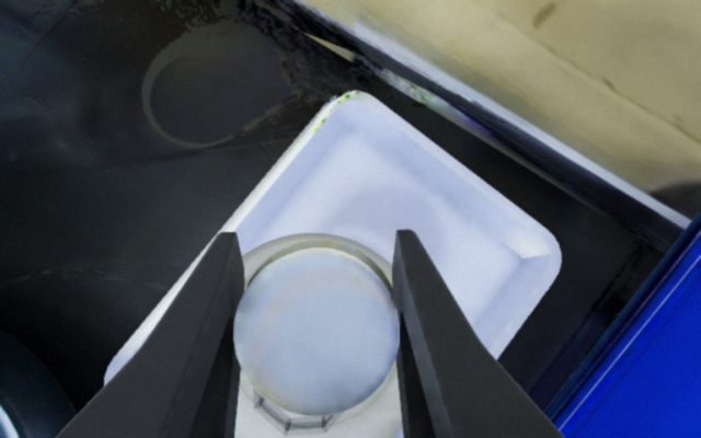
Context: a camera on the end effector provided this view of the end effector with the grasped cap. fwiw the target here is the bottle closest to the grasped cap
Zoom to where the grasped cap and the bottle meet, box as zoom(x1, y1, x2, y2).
zoom(120, 18, 540, 438)
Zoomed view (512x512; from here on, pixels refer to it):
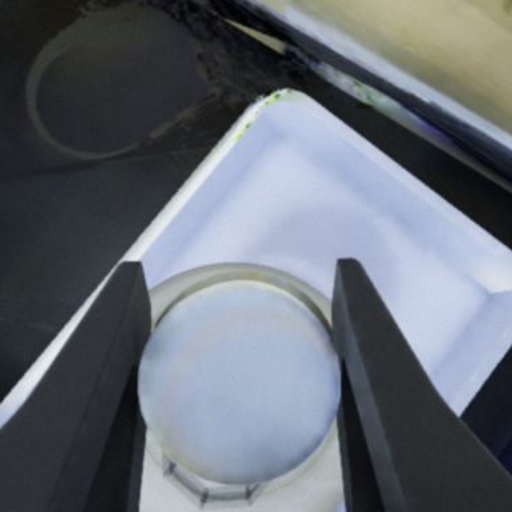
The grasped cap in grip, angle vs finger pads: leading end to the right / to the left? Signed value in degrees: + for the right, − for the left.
0
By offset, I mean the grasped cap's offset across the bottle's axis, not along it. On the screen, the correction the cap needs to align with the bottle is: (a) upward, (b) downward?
(b) downward
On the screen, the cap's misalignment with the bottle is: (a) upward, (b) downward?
(a) upward
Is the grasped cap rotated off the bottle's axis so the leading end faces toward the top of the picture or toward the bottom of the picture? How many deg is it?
6° up
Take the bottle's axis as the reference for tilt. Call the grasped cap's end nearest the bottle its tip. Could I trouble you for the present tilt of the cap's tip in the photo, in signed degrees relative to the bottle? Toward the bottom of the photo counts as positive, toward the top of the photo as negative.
-6°
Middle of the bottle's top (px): [222, 446]
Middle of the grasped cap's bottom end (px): [243, 367]
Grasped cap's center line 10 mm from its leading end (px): [241, 376]
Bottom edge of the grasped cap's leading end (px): [242, 464]
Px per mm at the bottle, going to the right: 5.1
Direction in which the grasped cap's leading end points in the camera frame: [-0.02, 0.03, 1.00]
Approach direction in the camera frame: [-0.04, 0.13, 0.99]
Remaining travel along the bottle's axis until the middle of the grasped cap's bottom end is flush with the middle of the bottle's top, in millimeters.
Can't tell exactly when looking along the axis: probably 11 to 27 mm. A look from the side would help.
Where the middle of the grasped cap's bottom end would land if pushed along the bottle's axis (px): [244, 363]
